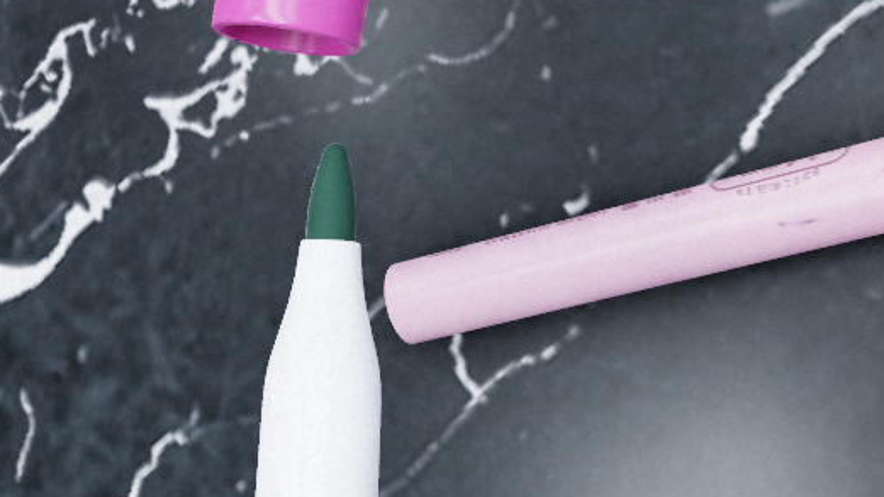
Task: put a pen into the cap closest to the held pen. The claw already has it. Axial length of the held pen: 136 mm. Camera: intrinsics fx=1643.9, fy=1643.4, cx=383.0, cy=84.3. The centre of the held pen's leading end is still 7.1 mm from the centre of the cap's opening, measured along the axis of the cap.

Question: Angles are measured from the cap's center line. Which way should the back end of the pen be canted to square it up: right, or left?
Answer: It should be canted left.
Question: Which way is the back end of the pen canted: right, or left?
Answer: It's canted right.
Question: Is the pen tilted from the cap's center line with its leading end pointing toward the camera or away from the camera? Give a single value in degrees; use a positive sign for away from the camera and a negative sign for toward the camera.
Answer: 1.1
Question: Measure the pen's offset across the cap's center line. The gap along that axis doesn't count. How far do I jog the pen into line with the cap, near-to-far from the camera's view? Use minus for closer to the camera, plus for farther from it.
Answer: +2.8 mm
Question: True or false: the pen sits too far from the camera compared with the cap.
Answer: False
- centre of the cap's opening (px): (285, 39)
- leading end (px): (336, 143)
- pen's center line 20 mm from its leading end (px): (320, 436)
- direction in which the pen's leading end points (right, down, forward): [0.05, -0.99, 0.16]
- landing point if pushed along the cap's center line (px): (351, 43)
